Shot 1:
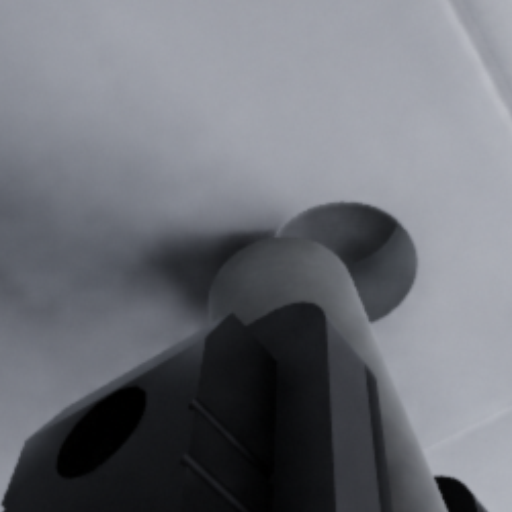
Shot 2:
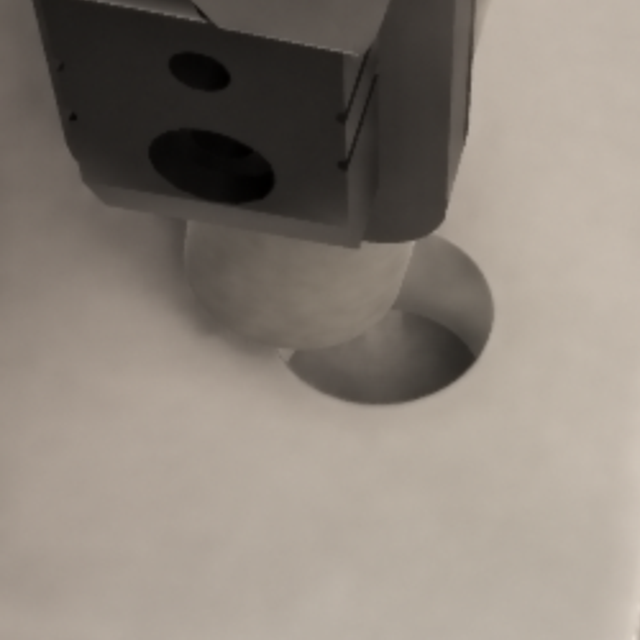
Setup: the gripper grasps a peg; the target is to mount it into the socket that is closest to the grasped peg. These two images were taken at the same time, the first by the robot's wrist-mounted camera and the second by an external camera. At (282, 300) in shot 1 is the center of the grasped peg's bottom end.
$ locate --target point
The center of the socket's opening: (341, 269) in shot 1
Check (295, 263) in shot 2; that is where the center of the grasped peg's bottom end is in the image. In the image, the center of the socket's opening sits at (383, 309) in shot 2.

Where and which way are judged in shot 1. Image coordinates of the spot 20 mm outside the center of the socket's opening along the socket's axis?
(356, 387)
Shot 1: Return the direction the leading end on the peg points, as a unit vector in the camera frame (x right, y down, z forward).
[-0.22, -0.52, 0.83]
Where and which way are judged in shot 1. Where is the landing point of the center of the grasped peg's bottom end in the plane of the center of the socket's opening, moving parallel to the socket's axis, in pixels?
(281, 289)
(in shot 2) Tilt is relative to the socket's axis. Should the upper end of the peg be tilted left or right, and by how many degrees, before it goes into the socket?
Left, 9 degrees
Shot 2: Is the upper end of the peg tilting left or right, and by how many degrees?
Right, 9 degrees
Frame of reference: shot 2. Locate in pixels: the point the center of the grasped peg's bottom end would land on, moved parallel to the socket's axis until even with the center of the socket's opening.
(296, 277)
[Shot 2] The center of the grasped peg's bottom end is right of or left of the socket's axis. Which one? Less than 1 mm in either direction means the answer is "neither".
left
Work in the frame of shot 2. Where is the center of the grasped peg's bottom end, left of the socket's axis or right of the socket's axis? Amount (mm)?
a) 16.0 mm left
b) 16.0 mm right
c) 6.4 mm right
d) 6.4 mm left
d
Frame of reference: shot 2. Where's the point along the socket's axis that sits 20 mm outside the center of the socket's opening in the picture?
(382, 161)
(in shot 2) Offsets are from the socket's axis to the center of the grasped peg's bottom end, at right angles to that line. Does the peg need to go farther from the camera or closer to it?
Closer to the camera, by 3.4 mm.
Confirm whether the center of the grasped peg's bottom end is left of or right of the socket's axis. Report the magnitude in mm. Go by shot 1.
6.9 mm left
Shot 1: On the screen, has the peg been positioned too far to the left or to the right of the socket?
It has been positioned too far to the left.
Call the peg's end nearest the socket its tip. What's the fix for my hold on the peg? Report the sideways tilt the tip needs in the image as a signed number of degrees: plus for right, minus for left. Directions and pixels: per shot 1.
7°
